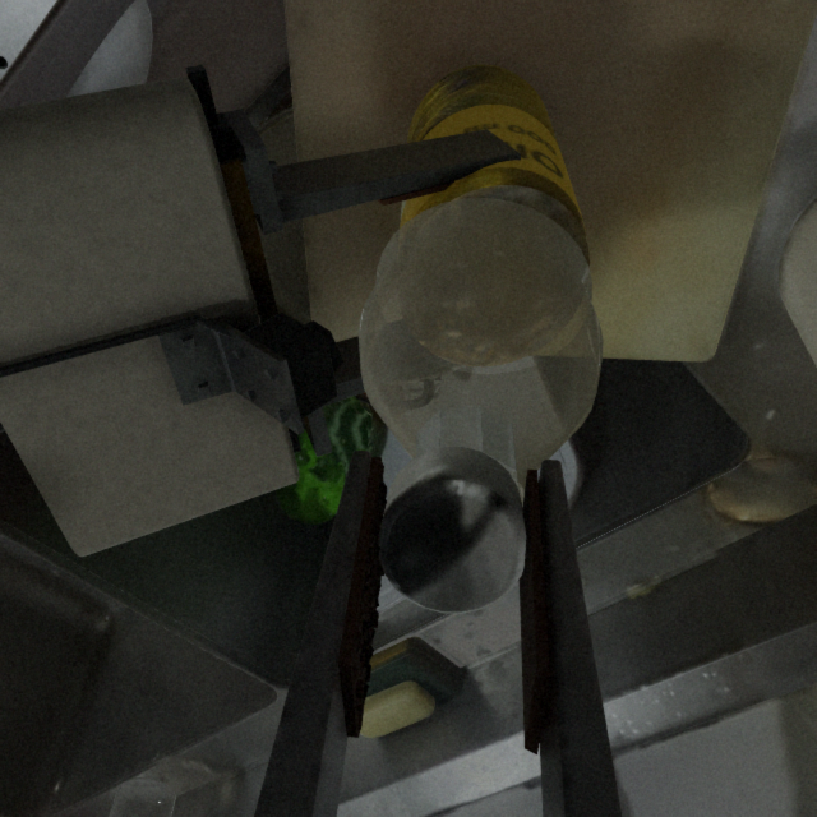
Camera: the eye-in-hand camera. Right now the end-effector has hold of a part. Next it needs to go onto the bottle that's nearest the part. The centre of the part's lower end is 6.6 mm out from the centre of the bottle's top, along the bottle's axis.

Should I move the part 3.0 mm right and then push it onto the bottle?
Not yet. Tilt the part's tail end 22° away from the camera, pivoting on its leading end. Then make that move, and push it straight on.
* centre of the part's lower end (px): (453, 509)
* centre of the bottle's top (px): (467, 490)
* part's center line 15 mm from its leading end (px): (452, 541)
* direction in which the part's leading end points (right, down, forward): [0.07, -0.31, 0.95]
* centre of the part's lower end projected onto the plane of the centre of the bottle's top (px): (454, 488)
